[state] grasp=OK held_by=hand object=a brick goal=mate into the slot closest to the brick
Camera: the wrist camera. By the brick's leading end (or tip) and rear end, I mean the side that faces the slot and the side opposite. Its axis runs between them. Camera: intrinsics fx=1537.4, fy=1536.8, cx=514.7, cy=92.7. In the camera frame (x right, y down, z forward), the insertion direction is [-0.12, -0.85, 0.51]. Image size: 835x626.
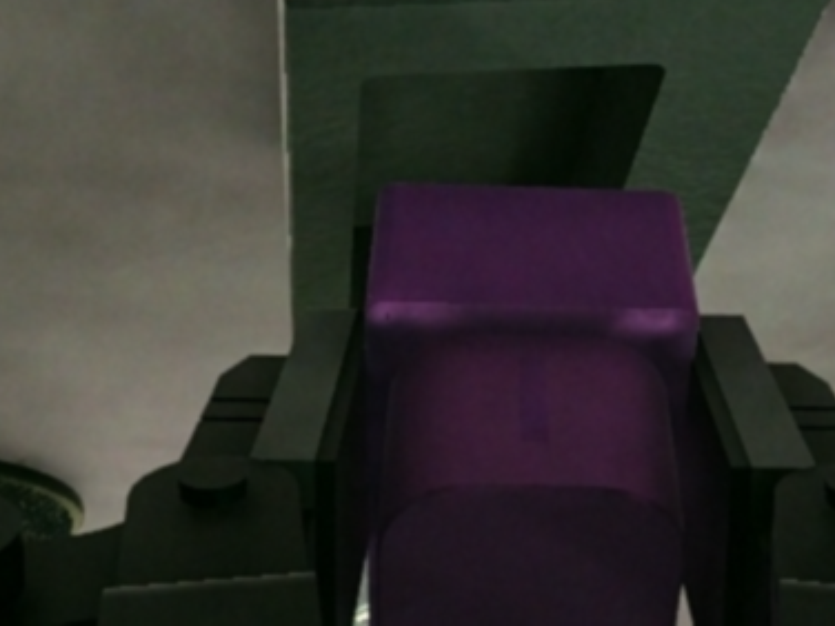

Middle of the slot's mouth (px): [486, 216]

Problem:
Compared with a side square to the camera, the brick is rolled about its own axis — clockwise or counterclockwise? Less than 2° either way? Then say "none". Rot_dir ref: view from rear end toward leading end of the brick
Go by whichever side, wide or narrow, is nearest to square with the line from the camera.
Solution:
Clockwise
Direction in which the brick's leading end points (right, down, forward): [-0.01, -0.53, 0.85]

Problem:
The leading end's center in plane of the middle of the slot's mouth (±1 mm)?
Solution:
No
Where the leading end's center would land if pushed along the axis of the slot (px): [490, 216]
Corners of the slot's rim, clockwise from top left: [360, 76], [669, 63], [577, 316], [348, 332]

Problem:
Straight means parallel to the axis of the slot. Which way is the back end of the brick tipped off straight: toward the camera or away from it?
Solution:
The back end is tipped toward the camera.

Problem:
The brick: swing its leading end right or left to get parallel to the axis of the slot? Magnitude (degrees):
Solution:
Left, 5°
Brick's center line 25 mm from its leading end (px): [518, 607]

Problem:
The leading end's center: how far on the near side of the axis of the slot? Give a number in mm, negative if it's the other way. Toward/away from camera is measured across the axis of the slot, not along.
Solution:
-0.2
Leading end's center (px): [516, 420]
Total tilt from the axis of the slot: 27°
